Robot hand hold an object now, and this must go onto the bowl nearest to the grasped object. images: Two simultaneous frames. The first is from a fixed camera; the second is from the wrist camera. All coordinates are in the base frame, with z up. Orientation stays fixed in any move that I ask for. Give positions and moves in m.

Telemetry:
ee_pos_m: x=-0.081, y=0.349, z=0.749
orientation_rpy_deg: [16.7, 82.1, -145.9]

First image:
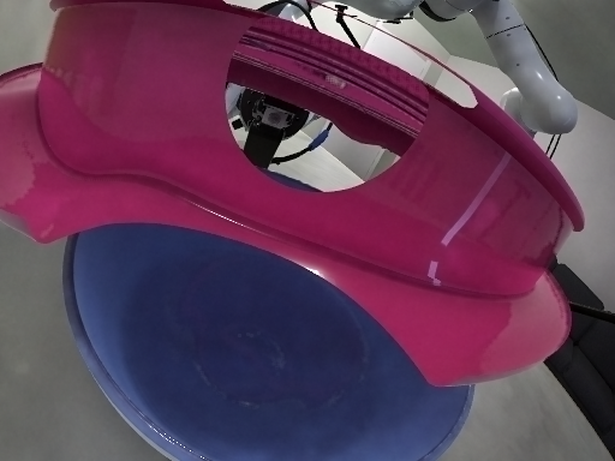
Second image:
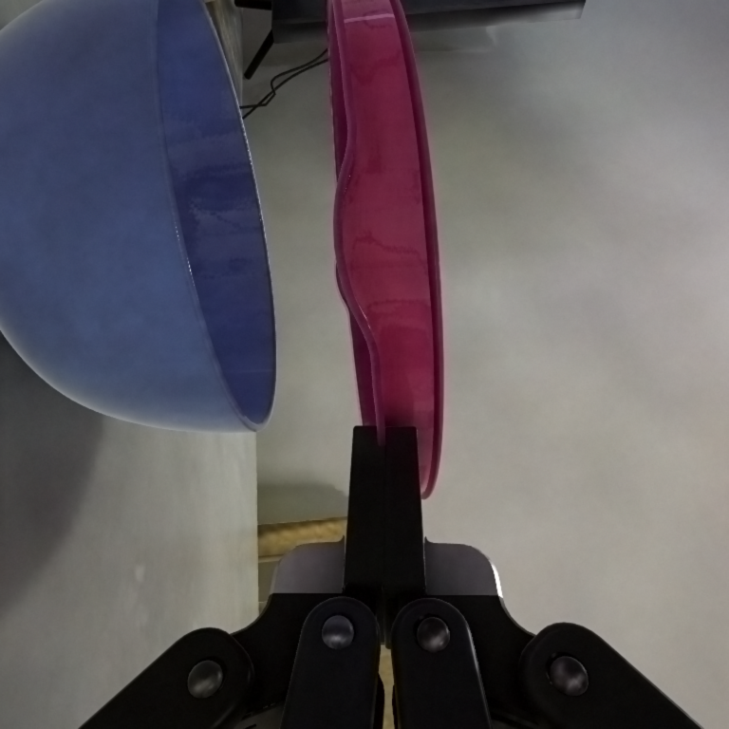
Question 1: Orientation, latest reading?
[16.7, 82.1, -145.9]
